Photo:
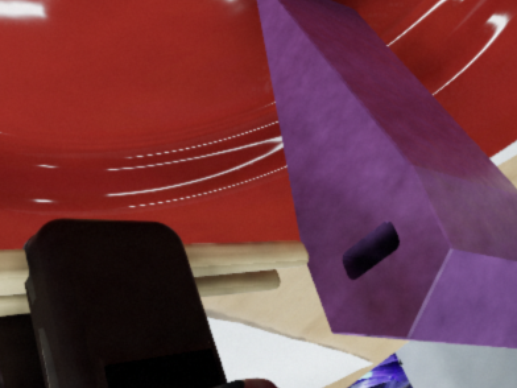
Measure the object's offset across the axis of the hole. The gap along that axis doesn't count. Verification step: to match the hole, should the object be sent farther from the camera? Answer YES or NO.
NO
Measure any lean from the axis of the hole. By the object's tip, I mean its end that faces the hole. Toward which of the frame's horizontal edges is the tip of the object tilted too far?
Toward the top edge
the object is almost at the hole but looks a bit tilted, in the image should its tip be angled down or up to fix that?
its tip should be angled down.
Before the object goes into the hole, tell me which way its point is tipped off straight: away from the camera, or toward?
Away
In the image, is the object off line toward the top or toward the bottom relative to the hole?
Toward the bottom
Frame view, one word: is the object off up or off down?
down
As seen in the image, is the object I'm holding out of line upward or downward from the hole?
downward
